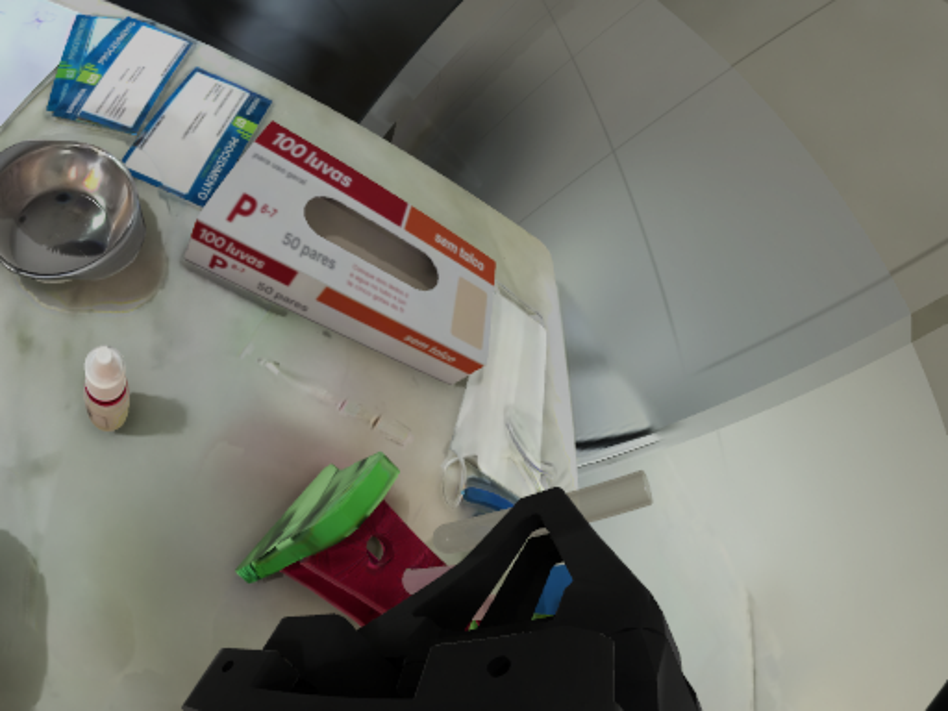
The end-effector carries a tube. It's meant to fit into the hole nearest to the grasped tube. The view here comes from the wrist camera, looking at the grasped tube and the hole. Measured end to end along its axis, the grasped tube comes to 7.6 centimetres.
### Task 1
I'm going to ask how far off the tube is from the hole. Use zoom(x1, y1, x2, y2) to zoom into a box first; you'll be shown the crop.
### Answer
zoom(300, 450, 500, 650)
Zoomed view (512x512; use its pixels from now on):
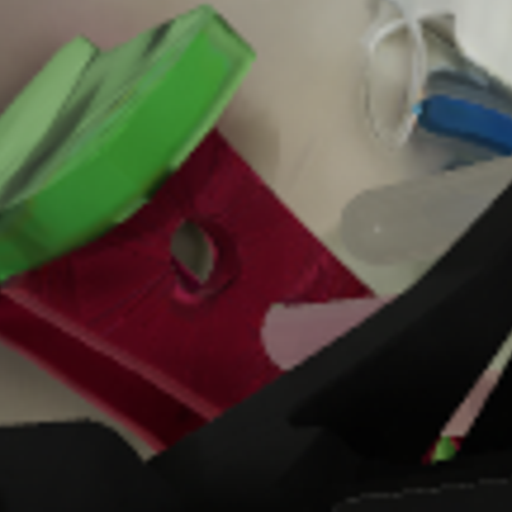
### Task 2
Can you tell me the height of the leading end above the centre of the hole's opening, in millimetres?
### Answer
31 mm
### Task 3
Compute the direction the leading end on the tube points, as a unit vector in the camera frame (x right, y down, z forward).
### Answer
[-0.85, 0.36, 0.39]
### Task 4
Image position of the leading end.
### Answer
[347, 233]
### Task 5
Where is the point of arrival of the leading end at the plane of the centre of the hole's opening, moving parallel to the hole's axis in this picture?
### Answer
[232, 250]
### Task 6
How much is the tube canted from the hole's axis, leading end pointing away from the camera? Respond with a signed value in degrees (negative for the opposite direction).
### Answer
-19
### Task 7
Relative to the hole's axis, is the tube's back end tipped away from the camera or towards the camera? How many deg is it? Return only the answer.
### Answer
away, 19 degrees
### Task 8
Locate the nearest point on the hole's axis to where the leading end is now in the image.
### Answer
[319, 237]
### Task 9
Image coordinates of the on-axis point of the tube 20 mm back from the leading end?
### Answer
[471, 208]
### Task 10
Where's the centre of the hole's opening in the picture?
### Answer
[206, 254]
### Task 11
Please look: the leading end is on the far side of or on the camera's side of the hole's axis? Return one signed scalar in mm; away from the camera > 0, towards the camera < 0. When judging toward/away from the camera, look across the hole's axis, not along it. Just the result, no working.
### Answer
5
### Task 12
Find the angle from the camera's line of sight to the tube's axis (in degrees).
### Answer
56 degrees
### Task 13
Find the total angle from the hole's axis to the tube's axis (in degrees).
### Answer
19 degrees
